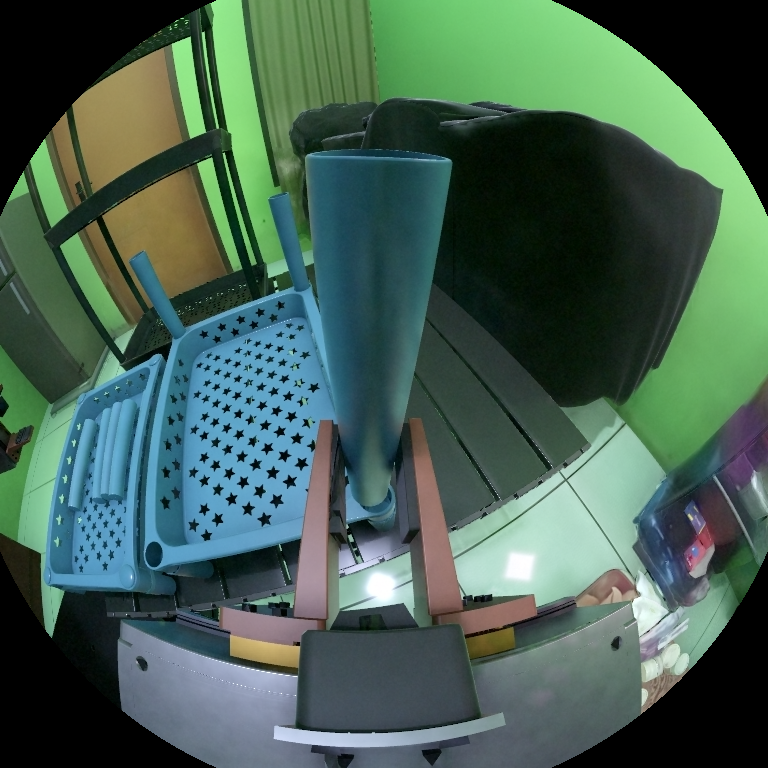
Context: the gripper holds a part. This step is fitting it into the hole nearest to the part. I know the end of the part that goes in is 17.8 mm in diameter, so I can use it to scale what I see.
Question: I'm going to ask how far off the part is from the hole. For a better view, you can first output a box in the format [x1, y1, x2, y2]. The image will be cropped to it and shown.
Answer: [300, 420, 430, 550]
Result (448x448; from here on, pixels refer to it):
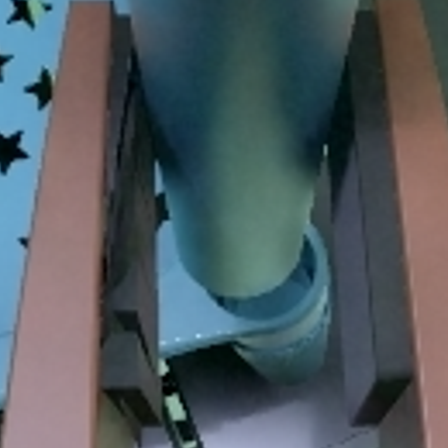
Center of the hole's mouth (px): [257, 264]
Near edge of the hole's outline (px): [276, 315]
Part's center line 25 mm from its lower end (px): [239, 171]
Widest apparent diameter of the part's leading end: 126 px
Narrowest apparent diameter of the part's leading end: 115 px
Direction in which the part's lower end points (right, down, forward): [-0.05, 0.65, 0.76]
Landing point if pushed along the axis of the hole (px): [259, 296]
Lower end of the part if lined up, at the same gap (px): [236, 203]
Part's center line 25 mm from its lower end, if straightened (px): [213, 173]
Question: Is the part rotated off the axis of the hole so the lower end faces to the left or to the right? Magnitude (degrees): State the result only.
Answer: Left, 7 deg
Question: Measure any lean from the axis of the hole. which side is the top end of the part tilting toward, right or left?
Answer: right
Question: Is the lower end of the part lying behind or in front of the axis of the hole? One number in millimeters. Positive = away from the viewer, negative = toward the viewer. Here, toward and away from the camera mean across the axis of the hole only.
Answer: -6
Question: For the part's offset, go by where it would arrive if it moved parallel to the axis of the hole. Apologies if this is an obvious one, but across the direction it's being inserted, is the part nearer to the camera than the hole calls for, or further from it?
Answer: nearer
